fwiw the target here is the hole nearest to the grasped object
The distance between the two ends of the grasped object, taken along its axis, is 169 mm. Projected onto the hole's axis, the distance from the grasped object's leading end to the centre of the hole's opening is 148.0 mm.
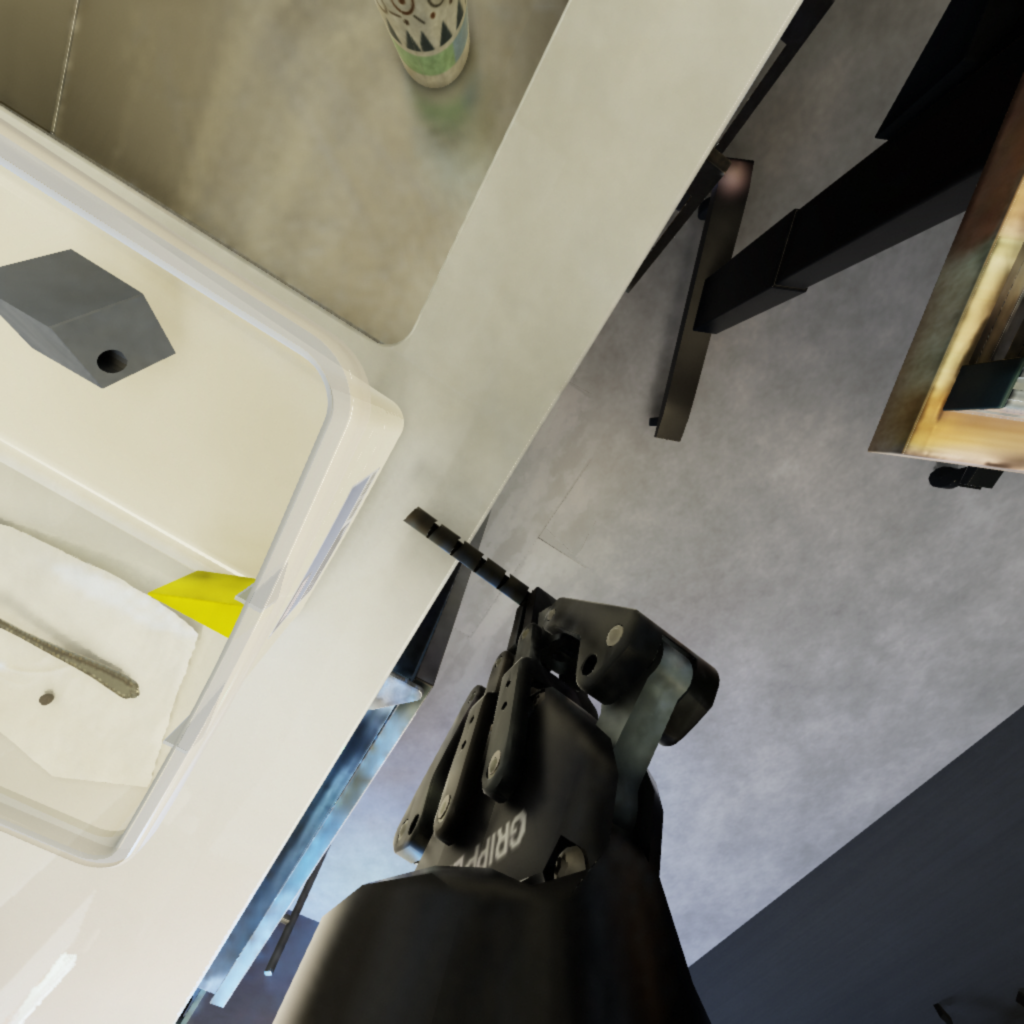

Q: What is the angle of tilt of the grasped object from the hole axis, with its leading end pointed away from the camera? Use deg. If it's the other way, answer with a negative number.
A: +1
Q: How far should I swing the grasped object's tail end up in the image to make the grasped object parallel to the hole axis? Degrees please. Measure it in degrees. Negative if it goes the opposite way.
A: +5
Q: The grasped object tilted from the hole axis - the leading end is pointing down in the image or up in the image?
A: Up
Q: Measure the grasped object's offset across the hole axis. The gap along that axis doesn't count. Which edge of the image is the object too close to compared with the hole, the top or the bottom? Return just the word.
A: top
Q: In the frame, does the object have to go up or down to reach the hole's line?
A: It has to go down in the frame.
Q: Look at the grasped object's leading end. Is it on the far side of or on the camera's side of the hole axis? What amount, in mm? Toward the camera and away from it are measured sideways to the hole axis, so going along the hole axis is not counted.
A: Far side, 4.7 mm
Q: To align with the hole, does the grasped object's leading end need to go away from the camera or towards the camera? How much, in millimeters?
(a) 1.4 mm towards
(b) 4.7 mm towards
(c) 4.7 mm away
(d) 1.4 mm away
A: b
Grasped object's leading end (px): (409, 512)
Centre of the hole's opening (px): (112, 361)
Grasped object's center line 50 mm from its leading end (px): (485, 567)
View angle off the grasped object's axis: 81°
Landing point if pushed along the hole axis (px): (139, 350)
